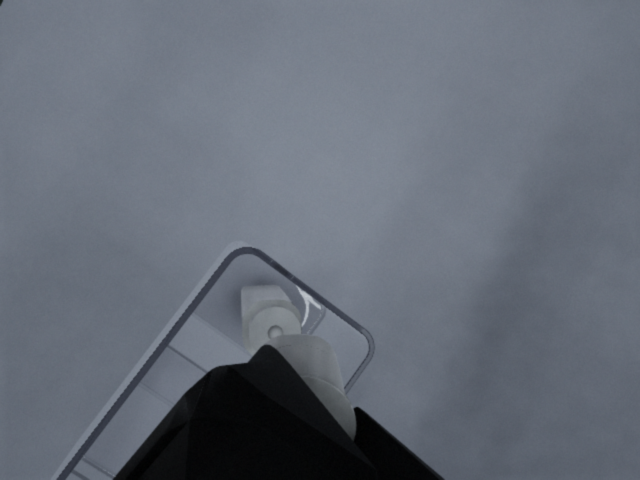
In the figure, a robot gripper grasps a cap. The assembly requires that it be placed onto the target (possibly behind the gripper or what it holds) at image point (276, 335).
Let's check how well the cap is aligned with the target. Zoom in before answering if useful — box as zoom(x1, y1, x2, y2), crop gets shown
zoom(220, 300, 360, 440)
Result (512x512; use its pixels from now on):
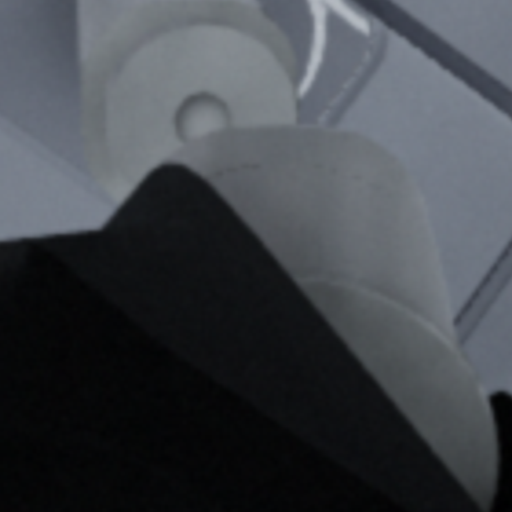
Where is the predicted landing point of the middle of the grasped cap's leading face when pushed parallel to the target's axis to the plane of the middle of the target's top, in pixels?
(221, 143)
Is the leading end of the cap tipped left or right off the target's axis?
Right
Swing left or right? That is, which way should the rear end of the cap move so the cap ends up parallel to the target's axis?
Right
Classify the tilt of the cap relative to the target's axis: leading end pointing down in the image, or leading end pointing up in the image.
Up
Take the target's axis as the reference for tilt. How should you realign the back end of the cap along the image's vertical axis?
Tilt it up
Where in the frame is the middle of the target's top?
(205, 128)
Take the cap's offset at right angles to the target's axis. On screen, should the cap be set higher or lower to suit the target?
higher
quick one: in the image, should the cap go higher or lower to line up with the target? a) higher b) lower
a
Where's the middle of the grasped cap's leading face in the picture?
(279, 262)
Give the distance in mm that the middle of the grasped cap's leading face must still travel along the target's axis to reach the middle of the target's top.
Can't tell exactly from nearly end-on: roughly 35 to 55 mm. A side view would settle it.
